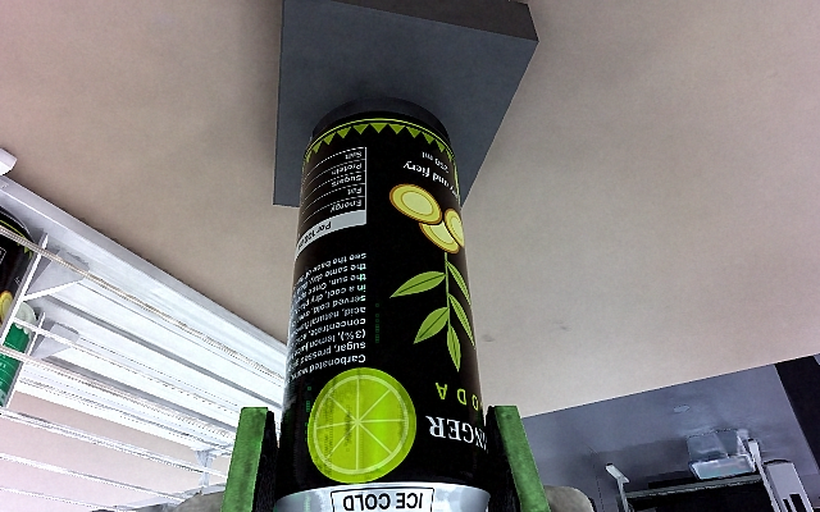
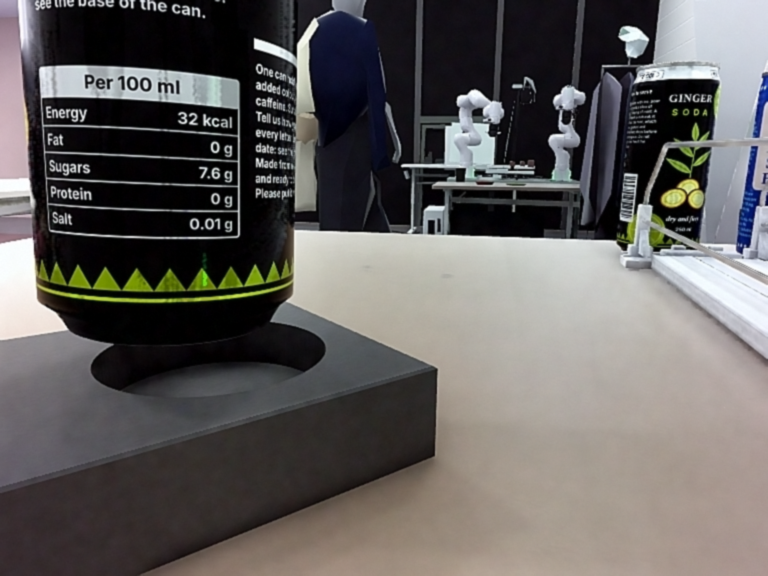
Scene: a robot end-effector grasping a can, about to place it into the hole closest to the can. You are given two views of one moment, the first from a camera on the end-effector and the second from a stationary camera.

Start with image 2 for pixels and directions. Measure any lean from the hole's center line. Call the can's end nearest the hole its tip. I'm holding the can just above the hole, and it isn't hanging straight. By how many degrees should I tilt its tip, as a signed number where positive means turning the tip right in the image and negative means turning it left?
3°

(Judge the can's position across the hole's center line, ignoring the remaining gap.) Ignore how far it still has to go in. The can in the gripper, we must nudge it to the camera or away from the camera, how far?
Away from the camera, 5.4 mm.

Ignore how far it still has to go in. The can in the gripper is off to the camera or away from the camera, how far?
To the camera, 5.4 mm.

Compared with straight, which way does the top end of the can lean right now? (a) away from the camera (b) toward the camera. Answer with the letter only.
a

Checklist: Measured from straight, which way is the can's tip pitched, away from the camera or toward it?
The tip is pitched 2° toward the camera.

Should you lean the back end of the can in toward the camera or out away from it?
toward

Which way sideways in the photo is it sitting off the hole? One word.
left

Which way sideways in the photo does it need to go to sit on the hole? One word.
right

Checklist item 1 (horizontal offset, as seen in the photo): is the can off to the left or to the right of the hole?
Left
